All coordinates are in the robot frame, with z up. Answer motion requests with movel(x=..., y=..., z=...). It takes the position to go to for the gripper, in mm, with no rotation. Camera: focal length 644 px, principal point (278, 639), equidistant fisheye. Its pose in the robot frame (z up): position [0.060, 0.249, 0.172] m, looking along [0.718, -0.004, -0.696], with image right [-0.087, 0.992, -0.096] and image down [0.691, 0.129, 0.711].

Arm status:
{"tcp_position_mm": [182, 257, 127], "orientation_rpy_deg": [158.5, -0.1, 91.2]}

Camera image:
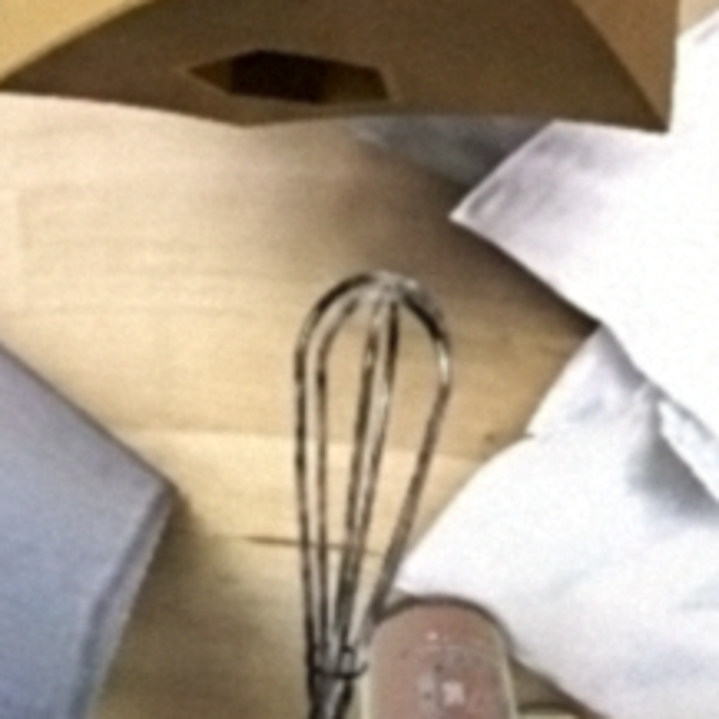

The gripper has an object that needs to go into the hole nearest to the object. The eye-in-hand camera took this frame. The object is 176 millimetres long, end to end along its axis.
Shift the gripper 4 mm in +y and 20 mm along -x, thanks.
movel(x=162, y=261, z=127)
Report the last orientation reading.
[158.5, -0.1, 91.2]
